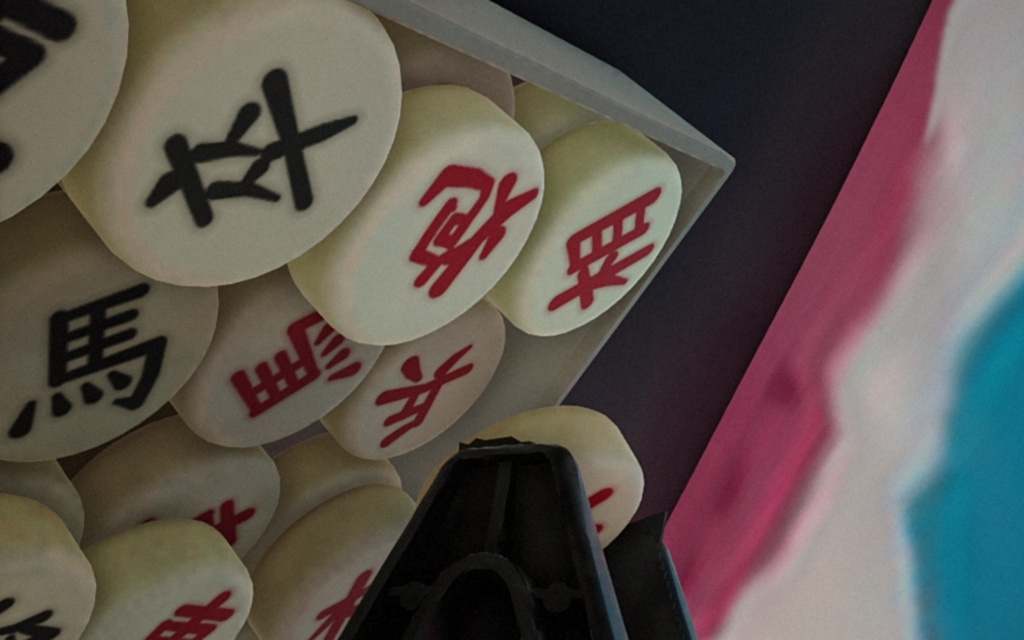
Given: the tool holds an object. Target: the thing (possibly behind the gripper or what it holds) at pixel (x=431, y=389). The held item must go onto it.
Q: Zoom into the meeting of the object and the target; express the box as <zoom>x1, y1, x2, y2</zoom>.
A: <zoom>210, 190, 660, 640</zoom>
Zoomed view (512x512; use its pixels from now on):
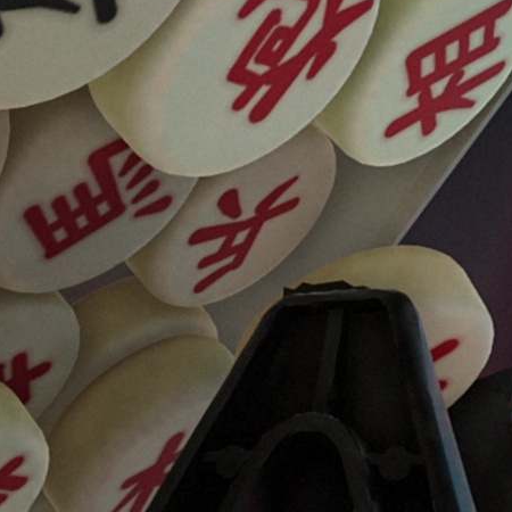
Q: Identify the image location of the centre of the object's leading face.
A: (346, 322)
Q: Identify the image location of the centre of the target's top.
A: (252, 227)
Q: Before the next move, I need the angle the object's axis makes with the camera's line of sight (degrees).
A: 60
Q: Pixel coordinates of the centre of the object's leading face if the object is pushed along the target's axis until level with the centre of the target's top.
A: (248, 216)
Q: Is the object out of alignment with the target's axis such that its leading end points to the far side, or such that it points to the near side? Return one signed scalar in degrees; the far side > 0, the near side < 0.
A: 9
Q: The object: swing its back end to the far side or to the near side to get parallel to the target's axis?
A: Far side
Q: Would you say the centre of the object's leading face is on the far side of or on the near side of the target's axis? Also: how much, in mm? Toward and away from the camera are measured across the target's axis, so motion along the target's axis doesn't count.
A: 2.6 mm to the near side
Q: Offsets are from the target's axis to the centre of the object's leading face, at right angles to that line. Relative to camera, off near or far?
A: Near
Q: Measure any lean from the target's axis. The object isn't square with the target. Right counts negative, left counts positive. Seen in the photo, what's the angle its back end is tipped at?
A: 14°
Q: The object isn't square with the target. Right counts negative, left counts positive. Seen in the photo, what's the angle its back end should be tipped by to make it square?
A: -14°
